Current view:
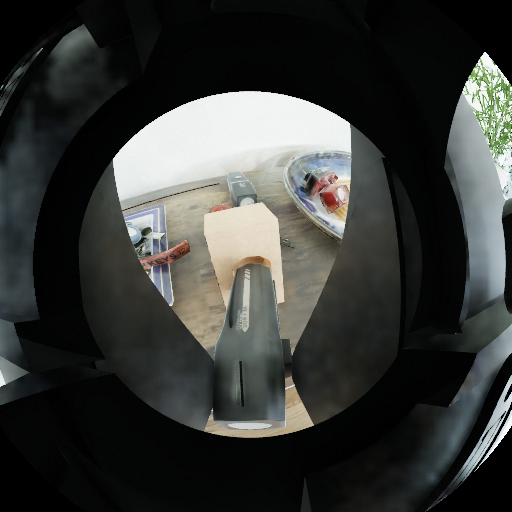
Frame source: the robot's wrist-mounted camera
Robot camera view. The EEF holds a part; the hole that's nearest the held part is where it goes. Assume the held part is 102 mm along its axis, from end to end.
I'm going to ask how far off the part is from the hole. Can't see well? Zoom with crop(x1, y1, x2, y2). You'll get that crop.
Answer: crop(130, 230, 350, 450)
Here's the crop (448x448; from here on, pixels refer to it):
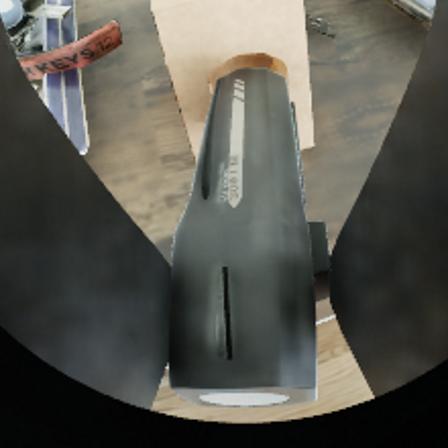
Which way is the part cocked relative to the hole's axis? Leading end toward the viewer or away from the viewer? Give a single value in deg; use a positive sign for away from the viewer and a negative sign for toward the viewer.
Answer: -1
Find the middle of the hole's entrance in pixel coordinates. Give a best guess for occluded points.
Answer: [248, 89]
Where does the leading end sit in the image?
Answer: [251, 94]
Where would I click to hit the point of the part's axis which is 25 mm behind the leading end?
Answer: [251, 146]
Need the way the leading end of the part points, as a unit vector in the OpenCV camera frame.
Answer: [-0.01, -0.57, 0.82]
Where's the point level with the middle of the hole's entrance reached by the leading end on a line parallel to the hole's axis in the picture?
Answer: [249, 87]
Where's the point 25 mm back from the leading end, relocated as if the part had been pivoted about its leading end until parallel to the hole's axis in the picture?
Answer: [268, 140]
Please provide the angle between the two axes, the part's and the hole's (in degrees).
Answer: 13
